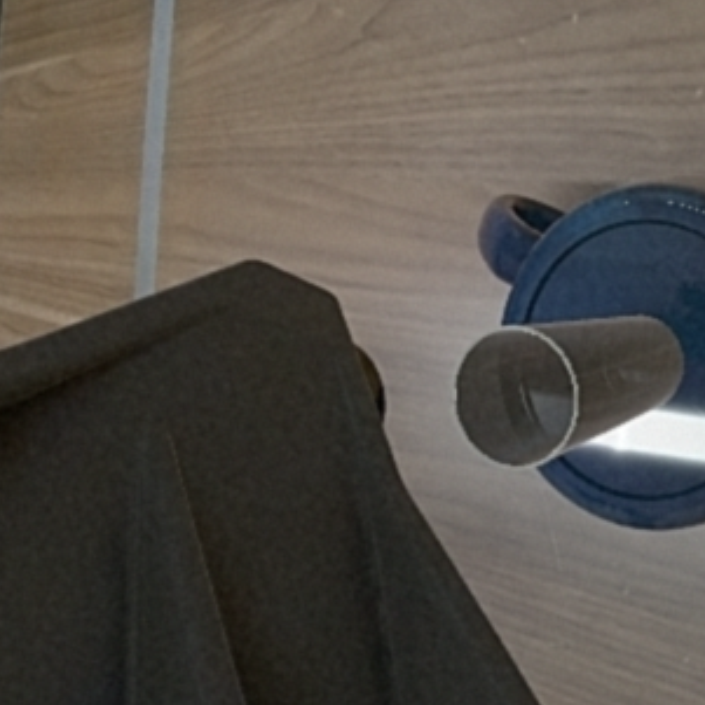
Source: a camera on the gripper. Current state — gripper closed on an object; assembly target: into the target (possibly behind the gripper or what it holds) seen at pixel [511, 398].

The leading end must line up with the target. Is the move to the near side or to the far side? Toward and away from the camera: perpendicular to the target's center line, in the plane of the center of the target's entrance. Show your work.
Leading end at [336, 400], target at [511, 398]
Gap along the axis ≈ 17.4 mm
Pushed straight in, it lands at [414, 386]
Its miss has a component of 93.0 px to the far side
Scale that way ≈ 6.23 px/mm
Offset = 93.0 / 6.23 = 14.9 mm
Final answer: Near side
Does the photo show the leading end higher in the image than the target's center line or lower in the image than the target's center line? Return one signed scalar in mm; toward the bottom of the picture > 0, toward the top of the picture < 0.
-4.4
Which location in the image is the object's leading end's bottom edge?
[348, 462]
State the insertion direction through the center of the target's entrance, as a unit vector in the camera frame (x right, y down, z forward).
[0.75, -0.04, 0.66]
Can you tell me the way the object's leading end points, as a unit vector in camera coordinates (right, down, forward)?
[0.75, -0.04, 0.66]
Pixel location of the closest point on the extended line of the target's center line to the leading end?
[442, 416]
